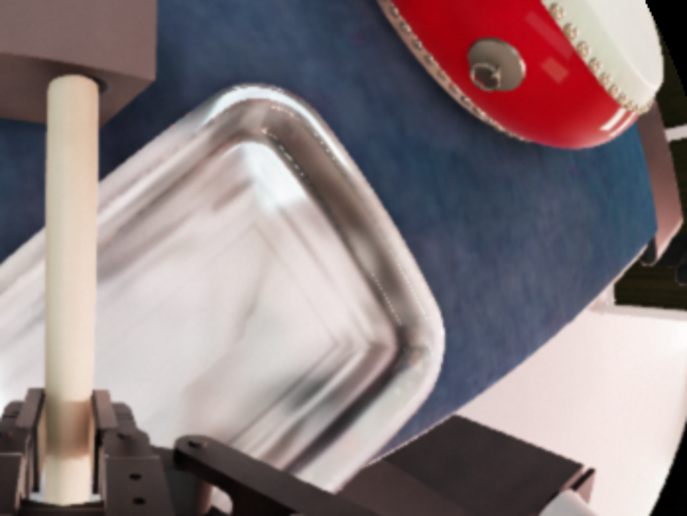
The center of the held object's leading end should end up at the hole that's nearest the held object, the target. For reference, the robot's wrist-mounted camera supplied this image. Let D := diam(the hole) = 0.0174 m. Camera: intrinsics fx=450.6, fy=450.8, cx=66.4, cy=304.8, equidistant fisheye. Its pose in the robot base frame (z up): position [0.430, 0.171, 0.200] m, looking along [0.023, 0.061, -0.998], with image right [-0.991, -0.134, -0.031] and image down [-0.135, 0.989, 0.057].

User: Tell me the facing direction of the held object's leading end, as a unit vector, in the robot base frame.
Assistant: [0.12, -0.99, 0.10]

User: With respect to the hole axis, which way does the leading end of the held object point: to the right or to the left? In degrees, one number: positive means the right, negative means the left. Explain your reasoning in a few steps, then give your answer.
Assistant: Leading end at (73, 80)
50 mm back along its center line: (71, 228)
If it were straight, that would be at (61, 226)
The difference has a component of 9.5 px to the right
At about 3.15 px/mm, that's 9.5 / 3.15 = 3.0 mm
Its rear end leans asin(3.0 / 50) = 3° that way, so its leading end points to the left
Answer: -3

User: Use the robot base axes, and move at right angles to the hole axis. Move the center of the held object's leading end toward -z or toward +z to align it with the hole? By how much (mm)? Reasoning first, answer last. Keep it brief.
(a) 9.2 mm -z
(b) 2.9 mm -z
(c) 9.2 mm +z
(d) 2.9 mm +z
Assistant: Move to the right ≈ 3.6 mm, along [-1.00, -0.06, -0.04]
Move away from the viewer ≈ 9.1 mm, along [0.04, 0.00, -1.00]
z: 3.6 × -0.04 + 9.1 × -1.0 = -9.2 mm
Answer: a

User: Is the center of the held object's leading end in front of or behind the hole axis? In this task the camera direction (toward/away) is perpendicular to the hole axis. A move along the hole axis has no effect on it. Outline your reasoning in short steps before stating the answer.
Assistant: Leading end at (73, 80), hole at (83, 85)
Gap along the axis ≈ 2.3 mm
Pushed straight in, it lands at (73, 74)
Its miss has a component of 11.0 px toward the viewer
Scale that way ≈ 1.2 px/mm
Offset = 11.0 / 1.2 = 9.2 mm
Answer: in front

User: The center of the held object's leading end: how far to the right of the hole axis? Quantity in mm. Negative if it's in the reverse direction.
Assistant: -3.6

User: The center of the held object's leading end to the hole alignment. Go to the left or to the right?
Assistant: right

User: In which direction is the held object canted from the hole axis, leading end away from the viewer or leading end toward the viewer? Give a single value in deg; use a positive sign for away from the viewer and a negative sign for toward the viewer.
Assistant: -5

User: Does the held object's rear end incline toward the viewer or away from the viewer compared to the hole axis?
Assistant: away

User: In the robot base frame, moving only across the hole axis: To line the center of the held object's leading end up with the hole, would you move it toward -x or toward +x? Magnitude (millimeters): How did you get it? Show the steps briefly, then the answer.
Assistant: Move to the right ≈ 3.6 mm, along [-1.00, -0.06, -0.04]
Move away from the viewer ≈ 9.1 mm, along [0.04, 0.00, -1.00]
x: 3.6 × -1.0 + 9.1 × 0.04 = -3.2 mm
Answer: 3.2 mm -x

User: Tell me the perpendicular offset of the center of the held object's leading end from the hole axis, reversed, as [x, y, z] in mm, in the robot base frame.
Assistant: [-3.2, -0.2, -9.3]

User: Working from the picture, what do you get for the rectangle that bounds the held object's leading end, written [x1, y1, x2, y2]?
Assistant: [50, 72, 95, 87]

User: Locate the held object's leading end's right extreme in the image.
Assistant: (95, 80)

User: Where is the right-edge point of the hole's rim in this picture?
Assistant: (108, 88)

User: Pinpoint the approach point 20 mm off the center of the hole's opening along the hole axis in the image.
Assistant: (79, 138)

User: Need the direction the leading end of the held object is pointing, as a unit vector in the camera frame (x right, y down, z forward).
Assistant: [0.01, -0.99, -0.16]

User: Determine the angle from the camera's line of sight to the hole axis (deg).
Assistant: 65
